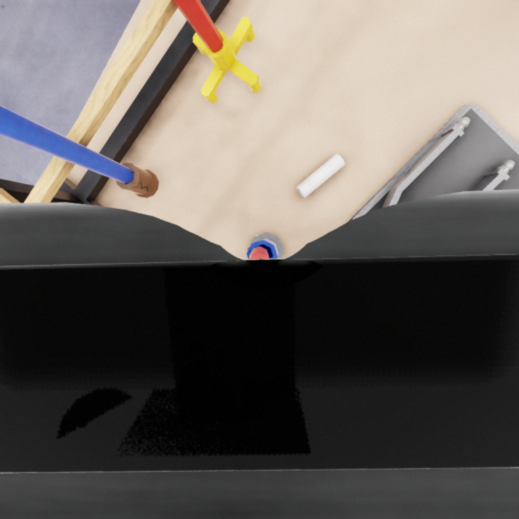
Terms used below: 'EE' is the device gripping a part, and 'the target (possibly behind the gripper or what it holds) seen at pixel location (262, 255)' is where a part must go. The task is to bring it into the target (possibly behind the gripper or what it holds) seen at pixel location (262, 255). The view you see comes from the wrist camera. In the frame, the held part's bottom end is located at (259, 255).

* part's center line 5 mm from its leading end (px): (259, 256)
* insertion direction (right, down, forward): [0.07, -0.09, 0.99]
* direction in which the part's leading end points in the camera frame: [0.00, -0.30, 0.95]
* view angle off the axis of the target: 5°
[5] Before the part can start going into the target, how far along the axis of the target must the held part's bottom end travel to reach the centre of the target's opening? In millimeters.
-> Can't tell exactly when looking along the axis: about 0 to 10 mm. A look from the side would settle it.
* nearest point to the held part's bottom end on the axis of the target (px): (261, 255)
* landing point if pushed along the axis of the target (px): (259, 255)
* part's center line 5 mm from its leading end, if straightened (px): (259, 255)
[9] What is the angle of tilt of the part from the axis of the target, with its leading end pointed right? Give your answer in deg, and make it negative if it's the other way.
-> -4
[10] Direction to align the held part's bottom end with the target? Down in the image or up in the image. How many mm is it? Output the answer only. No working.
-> 0.0 mm
